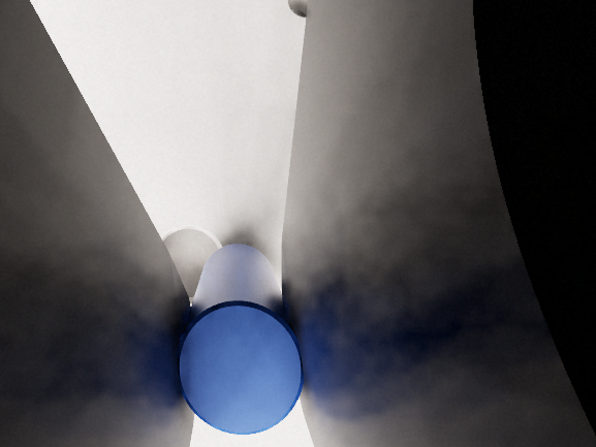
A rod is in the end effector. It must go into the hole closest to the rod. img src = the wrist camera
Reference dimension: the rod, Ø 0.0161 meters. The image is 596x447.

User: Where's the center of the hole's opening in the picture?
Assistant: (189, 264)
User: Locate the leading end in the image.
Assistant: (238, 280)
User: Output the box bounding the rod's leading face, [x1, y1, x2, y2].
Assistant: [201, 243, 274, 318]
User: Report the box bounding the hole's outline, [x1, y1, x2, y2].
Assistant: [152, 226, 226, 303]
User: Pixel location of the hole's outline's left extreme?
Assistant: (152, 264)
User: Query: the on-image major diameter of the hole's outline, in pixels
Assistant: 77
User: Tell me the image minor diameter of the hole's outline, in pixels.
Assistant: 73
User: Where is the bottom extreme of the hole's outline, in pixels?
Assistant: (189, 303)
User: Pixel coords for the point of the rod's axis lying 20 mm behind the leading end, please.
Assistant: (238, 305)
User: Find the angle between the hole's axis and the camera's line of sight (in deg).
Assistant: 2
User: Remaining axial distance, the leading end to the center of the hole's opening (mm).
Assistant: Unclear from nearly end-on: roughly 0 to 13 mm. A look from the side would help.
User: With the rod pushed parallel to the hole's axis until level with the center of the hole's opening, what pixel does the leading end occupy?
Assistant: (236, 279)
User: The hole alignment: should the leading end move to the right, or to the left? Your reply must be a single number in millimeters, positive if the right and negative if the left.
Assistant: -10.7
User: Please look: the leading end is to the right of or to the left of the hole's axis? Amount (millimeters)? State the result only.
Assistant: 10.7 mm right
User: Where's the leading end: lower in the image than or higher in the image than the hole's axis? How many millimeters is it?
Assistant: 3.4 mm lower
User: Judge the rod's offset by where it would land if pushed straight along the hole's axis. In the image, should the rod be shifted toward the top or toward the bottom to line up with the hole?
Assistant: Toward the top
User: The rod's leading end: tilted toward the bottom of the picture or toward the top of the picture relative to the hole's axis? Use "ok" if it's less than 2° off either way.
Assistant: up
